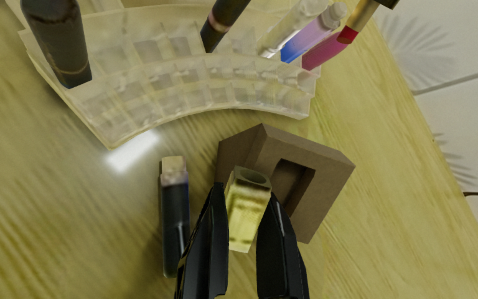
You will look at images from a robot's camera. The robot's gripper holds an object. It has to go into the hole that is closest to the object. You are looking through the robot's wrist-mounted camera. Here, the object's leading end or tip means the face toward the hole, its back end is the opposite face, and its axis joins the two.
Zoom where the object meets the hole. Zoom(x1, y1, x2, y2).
zoom(110, 10, 380, 280)
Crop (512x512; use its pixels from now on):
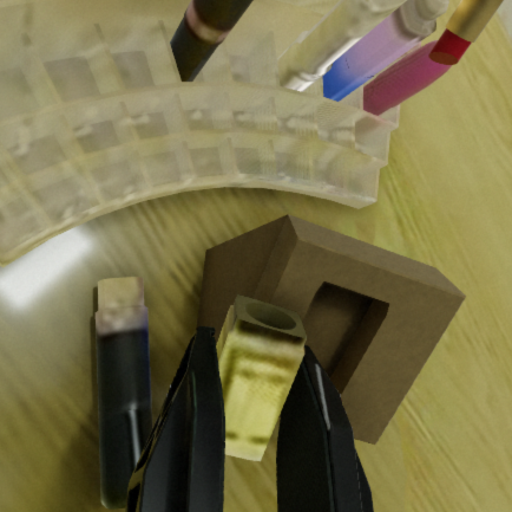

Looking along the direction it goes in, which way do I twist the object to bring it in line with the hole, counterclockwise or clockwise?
Twist it 2° clockwise.

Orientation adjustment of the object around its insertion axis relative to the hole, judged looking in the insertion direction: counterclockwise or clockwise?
clockwise

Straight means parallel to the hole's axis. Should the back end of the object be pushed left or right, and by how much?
Left, 2°

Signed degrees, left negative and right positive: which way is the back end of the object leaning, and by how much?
+2°

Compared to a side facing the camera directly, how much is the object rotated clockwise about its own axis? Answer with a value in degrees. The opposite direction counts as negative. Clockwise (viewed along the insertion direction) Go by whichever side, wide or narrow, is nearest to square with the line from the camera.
+24

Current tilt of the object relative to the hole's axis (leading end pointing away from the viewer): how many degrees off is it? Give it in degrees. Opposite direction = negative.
+5

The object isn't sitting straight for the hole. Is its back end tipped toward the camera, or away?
Toward
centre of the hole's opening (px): [329, 348]
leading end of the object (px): [246, 358]
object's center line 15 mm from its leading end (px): [249, 384]
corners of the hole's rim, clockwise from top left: [321, 280], [392, 304], [335, 407], [269, 388]
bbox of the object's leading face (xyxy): [195, 292, 300, 419]
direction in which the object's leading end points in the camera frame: [-0.05, -0.29, 0.96]
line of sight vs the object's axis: 28°
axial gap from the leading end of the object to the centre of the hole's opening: 4.2 mm
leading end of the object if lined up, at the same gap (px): [331, 355]
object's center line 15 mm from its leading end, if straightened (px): [248, 388]
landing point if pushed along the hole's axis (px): [245, 351]
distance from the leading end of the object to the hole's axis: 27.0 mm
